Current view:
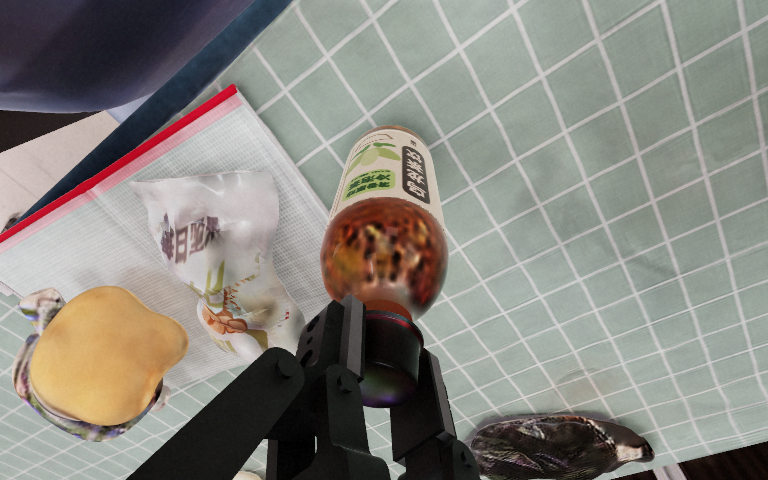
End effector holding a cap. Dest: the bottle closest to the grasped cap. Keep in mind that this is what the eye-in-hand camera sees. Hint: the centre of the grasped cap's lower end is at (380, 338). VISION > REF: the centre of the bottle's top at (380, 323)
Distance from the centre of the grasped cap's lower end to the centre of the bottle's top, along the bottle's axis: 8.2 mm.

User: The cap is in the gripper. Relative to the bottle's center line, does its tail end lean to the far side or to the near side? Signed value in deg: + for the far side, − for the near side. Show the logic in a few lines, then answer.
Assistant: If it were straight, the cap would be seen about 48° from end-on
It's seen about 54° from end-on
Its tail end leans 54 - 48 = 6° to the far side, so its leading end points to the near side
So: 6

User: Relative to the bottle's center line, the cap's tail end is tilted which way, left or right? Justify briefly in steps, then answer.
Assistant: Leading end at (380, 338)
20 mm back along its center line: (373, 385)
If it were straight, that would be at (378, 382)
The difference has a component of 4.5 px left
At about 2.88 px/mm, that's 4.5 / 2.88 = 1.6 mm
Its tail end leans asin(1.6 / 20) = 5° that way, so its leading end points right
So: Left

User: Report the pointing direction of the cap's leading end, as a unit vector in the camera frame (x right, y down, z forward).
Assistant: [0.12, -0.62, 0.77]

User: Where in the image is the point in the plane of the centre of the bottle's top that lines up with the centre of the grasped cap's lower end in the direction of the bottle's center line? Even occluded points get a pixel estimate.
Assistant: (381, 323)
